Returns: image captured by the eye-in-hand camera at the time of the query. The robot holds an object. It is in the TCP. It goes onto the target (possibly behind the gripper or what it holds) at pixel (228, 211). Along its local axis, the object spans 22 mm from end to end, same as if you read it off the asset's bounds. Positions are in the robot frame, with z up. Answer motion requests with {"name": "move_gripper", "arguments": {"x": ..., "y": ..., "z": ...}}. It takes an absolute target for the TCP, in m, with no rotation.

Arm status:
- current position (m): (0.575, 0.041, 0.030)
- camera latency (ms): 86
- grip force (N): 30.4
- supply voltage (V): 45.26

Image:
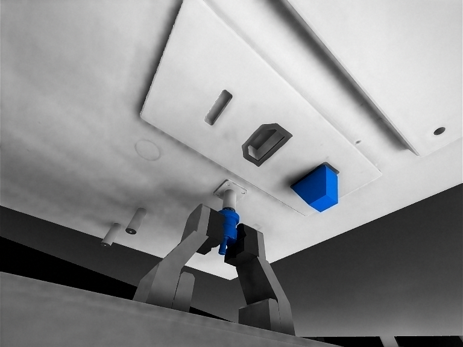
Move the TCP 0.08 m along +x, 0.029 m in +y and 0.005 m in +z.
{"name": "move_gripper", "arguments": {"x": 0.655, "y": 0.070, "z": 0.035}}
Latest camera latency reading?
86 ms
